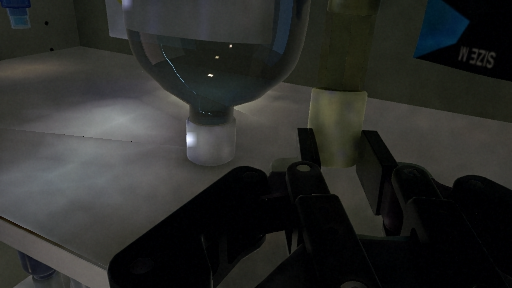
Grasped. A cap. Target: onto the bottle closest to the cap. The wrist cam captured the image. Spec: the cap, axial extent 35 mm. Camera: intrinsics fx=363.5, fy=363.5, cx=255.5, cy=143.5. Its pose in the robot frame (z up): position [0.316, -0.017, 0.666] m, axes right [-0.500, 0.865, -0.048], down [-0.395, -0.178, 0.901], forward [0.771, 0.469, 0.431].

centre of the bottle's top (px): [340, 83]
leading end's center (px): [339, 89]
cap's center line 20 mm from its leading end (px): [334, 131]
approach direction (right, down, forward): [0.05, -0.90, -0.43]
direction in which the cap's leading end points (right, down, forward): [0.05, -0.97, -0.24]
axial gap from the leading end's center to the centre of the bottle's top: 2.7 mm
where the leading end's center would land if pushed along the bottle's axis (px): [340, 83]
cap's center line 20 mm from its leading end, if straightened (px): [333, 129]

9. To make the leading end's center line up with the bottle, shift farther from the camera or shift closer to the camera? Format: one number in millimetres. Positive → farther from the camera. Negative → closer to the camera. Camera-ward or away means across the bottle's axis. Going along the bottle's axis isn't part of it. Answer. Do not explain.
-0.3

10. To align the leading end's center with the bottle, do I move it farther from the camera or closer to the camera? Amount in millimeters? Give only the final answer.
0.3 mm closer

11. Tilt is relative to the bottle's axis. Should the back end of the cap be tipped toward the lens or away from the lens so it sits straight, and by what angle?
Away from the lens, 11.3°

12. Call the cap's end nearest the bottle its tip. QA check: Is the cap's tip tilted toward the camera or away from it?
The tip is tilted 11.3° away from the camera.

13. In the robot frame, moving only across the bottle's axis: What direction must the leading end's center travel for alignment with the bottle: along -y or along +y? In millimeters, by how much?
0.2 mm -y

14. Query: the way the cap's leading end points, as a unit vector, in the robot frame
[0.17, 0.10, -0.98]

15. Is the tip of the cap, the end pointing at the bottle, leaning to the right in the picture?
No

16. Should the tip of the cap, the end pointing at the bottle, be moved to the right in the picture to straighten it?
Yes

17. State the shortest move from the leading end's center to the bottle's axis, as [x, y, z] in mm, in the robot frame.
[-0.2, -0.2, 0.0]
